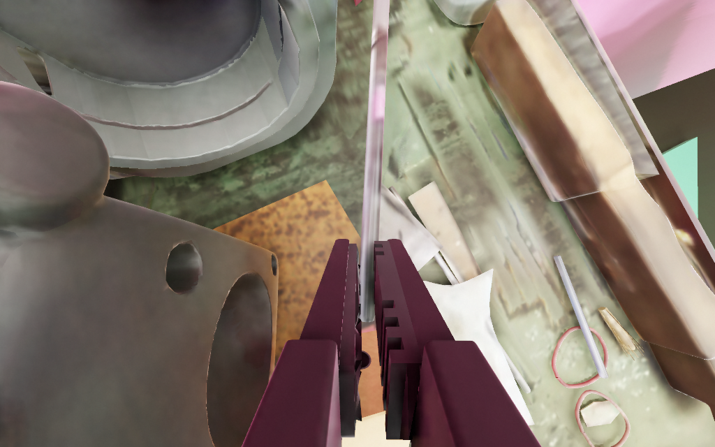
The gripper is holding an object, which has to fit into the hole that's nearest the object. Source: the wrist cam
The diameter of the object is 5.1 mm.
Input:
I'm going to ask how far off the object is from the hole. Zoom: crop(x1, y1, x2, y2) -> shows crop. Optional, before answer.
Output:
crop(240, 210, 460, 430)
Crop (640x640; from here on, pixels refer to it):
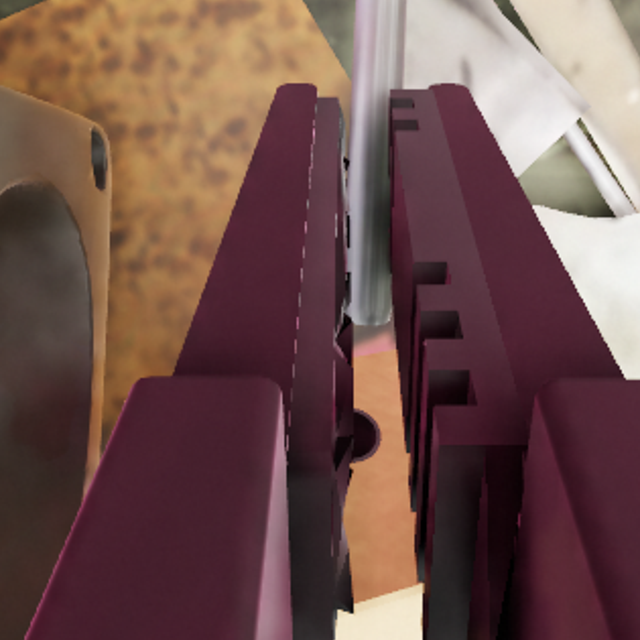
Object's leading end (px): (365, 318)
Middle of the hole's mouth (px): (349, 433)
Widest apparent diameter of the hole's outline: 55 px
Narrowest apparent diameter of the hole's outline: 47 px
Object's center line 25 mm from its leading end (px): (378, 55)
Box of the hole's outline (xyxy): [321, 410, 376, 458]
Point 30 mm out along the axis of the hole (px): (373, 190)
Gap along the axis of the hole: 18.1 mm
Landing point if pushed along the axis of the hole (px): (350, 461)

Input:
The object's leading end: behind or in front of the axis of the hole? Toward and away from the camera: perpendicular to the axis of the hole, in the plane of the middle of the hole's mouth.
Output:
In front

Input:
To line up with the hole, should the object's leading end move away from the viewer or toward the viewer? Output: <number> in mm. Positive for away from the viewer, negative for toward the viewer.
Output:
3.3

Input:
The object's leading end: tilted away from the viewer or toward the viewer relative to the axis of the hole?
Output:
Toward

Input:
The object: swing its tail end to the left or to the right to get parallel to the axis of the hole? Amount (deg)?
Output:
Right, 3°

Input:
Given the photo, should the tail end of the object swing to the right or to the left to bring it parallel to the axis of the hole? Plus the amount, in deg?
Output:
Right, 3°
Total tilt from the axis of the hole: 24°
